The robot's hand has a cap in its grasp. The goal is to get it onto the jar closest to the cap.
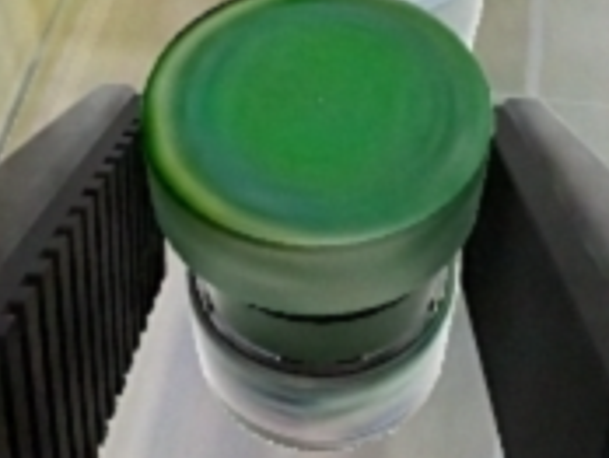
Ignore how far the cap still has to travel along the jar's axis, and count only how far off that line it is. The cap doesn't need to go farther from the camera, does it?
Yes, it does.
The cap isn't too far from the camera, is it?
No, it isn't.
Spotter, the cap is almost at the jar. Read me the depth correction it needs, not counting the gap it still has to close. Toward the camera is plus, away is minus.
-2.7 mm
